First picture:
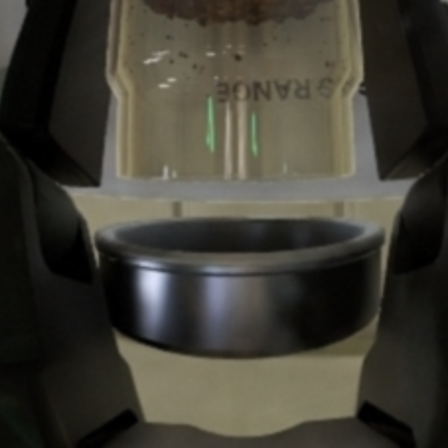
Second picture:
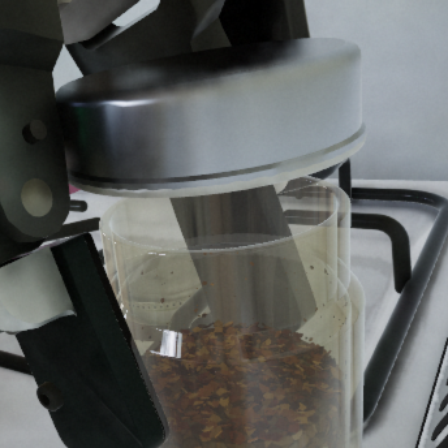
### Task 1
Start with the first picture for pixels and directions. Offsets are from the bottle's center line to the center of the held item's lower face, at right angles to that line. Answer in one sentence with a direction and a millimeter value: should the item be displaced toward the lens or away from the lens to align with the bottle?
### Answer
It should be displaced 2 mm away from the lens.
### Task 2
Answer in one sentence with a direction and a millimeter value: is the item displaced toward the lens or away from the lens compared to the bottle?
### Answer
It is displaced 2 mm toward the lens.
